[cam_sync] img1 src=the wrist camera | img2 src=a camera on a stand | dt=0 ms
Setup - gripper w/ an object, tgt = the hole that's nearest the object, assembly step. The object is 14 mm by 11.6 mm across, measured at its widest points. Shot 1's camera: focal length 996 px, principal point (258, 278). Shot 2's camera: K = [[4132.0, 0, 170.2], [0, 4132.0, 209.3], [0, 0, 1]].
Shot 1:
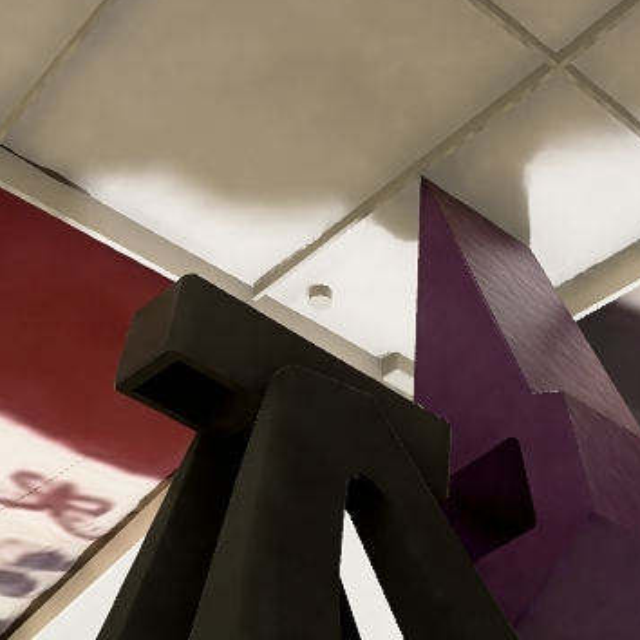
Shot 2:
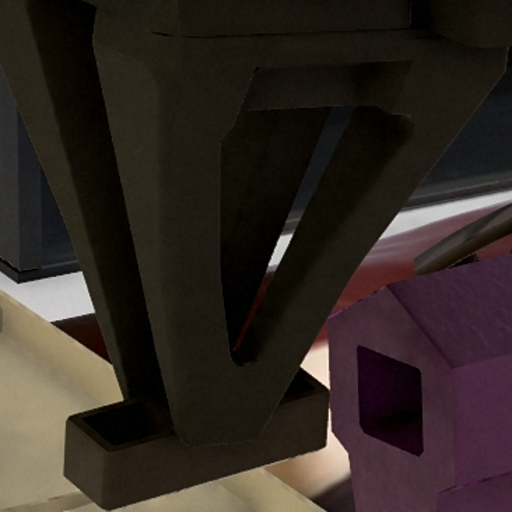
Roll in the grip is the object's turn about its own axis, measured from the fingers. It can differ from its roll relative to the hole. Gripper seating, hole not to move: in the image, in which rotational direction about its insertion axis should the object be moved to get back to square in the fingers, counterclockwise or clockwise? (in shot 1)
Counterclockwise

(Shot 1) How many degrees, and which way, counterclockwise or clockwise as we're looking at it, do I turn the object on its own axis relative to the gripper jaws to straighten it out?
8 degrees counterclockwise

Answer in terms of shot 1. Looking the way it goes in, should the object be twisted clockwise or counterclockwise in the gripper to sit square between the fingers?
It should be twisted counterclockwise in the gripper.

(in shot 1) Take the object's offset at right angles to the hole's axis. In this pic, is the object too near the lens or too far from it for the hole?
Too near

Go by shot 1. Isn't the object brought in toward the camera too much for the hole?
Yes

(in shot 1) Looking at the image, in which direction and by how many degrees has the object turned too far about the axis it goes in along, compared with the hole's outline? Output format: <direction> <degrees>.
clockwise 12

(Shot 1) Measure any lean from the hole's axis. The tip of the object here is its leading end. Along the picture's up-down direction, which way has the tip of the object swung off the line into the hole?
Downward

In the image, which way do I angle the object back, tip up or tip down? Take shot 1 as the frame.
Tip up
